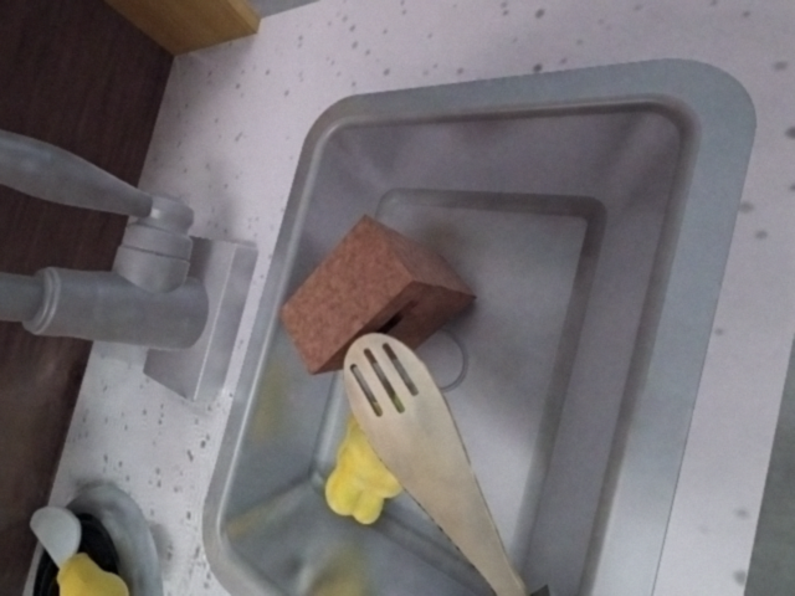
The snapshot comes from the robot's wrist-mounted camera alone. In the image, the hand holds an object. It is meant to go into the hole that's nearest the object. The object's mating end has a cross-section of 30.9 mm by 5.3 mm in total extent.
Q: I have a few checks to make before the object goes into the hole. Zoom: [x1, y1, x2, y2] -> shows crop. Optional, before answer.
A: [200, 206, 590, 596]
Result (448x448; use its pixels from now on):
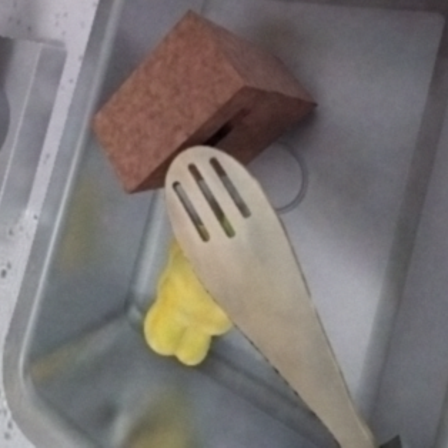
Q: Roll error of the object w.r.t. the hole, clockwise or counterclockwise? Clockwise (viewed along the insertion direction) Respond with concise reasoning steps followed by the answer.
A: Across its leading end, its midline runs from x=169, y=161 to x=195, y=142
Matched to the hole, that would run from x=172, y=161 to x=193, y=142
So it's rolled about 20° clockwise
So: clockwise
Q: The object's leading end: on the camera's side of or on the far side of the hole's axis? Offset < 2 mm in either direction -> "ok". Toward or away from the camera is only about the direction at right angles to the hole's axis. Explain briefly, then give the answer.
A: Leading end at x=182, y=152, hole at x=215, y=139
Gap along the axis ≈ 2.1 mm
Pushed straight in, it lands at x=179, y=147
Its miss has a component of 12.2 px towards the camera
Scale that way ≈ 0.9 px/mm
Offset = 12.2 / 0.9 = 13.6 mm
So: camera's side
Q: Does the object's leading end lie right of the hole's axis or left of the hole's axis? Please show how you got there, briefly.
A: Leading end at x=182, y=152, hole at x=215, y=139
Gap along the axis ≈ 2.1 mm
Pushed straight in, it lands at x=179, y=147
Its miss has a component of 34.4 px left
Scale that way ≈ 2.74 px/mm
Offset = 34.4 / 2.74 = 12.6 mm
So: left
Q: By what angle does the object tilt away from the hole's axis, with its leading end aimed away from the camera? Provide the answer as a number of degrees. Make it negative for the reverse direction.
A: -1
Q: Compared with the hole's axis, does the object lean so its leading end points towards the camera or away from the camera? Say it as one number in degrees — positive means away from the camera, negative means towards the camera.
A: -1
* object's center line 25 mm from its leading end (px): x=220, y=215
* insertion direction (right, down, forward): [-0.53, -0.76, 0.37]
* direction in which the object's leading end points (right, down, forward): [-0.53, -0.77, 0.36]
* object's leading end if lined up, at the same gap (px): x=218, y=143
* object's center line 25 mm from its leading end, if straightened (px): x=220, y=215
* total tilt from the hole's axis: 1 degree
